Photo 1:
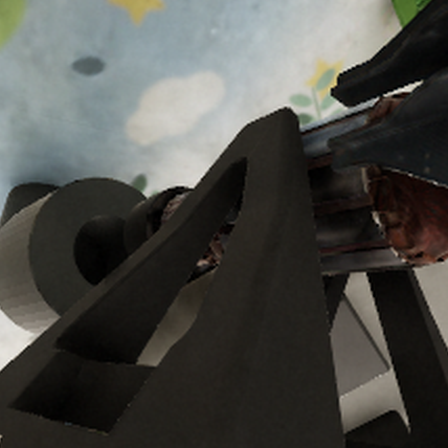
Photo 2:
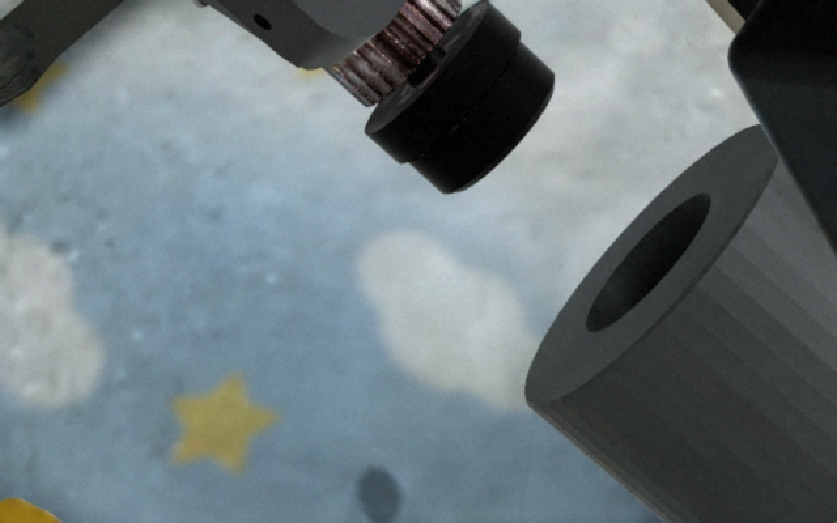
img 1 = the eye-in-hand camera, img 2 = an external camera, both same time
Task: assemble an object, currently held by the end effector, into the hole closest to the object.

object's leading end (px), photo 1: x=156, y=237
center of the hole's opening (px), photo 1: x=111, y=252
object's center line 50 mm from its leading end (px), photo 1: x=258, y=214
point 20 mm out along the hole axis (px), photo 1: x=139, y=243
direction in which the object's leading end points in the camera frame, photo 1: [-0.70, 0.16, 0.69]
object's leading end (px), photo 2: x=502, y=137
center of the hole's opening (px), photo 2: x=647, y=262
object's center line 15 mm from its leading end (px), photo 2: x=434, y=74
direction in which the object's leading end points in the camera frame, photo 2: [0.73, 0.65, 0.22]
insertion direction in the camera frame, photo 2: [0.75, 0.64, 0.15]
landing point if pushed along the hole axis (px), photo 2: x=646, y=263
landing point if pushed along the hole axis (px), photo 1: x=109, y=252
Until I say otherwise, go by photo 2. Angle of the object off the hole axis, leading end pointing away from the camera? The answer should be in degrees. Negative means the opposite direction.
4
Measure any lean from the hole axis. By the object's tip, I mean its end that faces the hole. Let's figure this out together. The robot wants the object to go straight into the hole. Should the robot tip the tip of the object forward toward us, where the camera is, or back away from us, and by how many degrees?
Forward toward us, 4 degrees.
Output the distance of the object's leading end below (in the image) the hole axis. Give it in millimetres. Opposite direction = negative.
0
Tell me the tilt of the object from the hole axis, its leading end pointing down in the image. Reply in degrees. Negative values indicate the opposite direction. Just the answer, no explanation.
1
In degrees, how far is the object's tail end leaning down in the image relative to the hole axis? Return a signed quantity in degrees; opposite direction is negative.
-1
